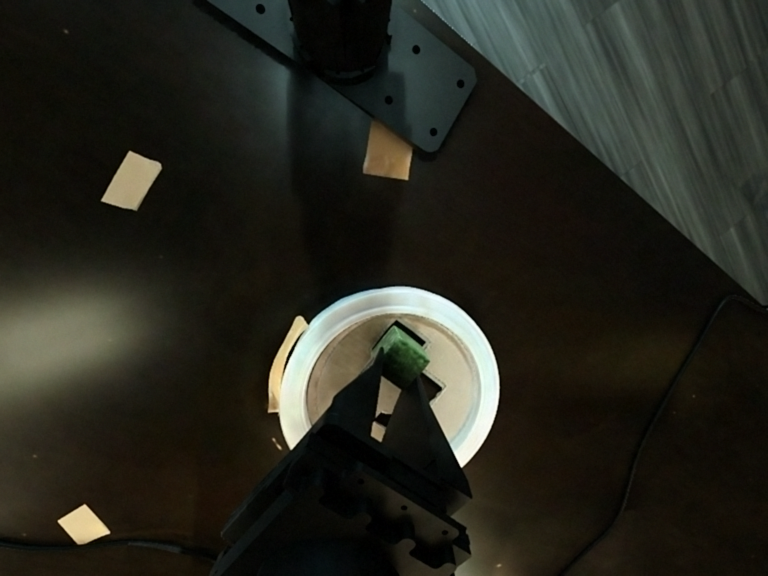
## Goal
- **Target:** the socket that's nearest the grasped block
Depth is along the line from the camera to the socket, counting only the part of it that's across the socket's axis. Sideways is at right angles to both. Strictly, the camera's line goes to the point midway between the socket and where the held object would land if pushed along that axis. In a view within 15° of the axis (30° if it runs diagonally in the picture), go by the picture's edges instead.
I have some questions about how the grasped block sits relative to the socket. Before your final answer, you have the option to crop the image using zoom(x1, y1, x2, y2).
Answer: zoom(320, 290, 460, 430)
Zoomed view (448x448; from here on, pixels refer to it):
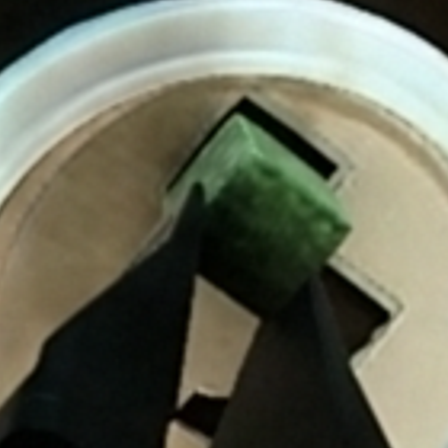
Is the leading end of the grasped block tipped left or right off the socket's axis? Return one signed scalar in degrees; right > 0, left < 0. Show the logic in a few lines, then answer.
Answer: Leading end at [244, 189]
20 mm back along its center line: [256, 222]
If it were straight, that would be at [259, 223]
The difference has a component of 2.8 px left
At about 4.44 px/mm, that's 2.8 / 4.44 = 0.6 mm
Its back end leans asin(0.6 / 20) = 2° that way, so its leading end points right
Final answer: 2
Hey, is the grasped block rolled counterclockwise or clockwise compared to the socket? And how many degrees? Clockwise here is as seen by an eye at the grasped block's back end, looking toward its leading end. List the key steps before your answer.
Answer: Across its leading end, its midline runs from [206, 234] to [281, 144]
Matched to the socket, that would run from [208, 235] to [280, 143]
So it's rolled about 2° clockwise
Final answer: Clockwise, 2 degrees
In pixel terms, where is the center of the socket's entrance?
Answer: [260, 178]
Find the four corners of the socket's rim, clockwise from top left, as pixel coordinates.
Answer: [245, 83], [356, 163], [275, 268], [162, 192]
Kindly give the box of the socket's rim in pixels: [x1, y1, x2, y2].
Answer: [162, 83, 356, 268]
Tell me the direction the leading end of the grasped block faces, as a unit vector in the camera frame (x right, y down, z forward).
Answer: [-0.09, -0.15, 0.99]
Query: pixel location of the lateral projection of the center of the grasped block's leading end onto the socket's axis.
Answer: [263, 184]
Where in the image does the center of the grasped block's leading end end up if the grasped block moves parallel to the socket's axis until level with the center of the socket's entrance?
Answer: [241, 183]
